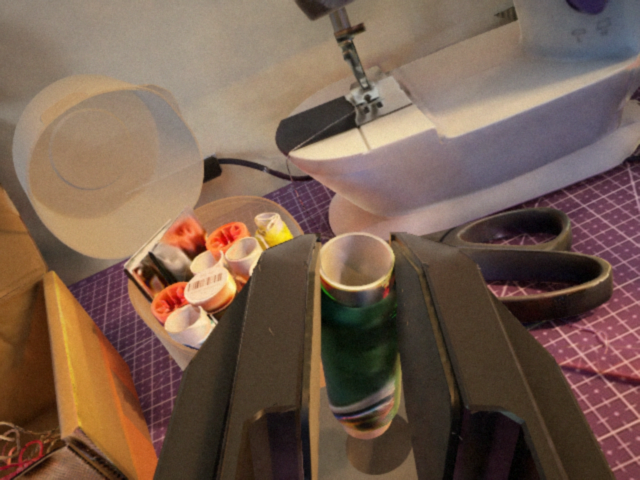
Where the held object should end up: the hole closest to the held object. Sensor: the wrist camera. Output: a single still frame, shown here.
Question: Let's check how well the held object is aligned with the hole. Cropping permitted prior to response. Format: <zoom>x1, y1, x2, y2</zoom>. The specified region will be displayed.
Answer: <zoom>210, 170, 520, 480</zoom>
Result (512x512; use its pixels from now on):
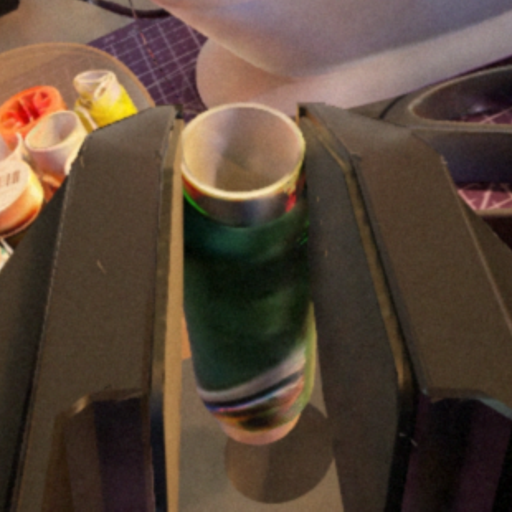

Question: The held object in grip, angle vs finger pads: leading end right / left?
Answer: Right

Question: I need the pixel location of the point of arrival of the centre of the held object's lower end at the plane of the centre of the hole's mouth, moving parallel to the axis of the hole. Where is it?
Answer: (286, 459)

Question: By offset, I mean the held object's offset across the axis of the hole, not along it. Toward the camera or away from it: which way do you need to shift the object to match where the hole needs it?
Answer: Away

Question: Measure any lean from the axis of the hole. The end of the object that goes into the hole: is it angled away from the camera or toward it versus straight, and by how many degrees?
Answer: Away from the camera, 14°

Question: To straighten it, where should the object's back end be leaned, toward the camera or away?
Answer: It should be leaned away from the camera.

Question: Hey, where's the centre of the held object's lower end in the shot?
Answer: (256, 401)

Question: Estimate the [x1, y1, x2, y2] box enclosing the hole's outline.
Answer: [224, 398, 334, 503]

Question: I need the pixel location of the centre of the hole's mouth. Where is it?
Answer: (278, 448)

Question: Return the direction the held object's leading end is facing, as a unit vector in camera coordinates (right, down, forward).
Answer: [0.09, 0.69, 0.72]

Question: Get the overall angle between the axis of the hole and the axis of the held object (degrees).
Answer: 17°
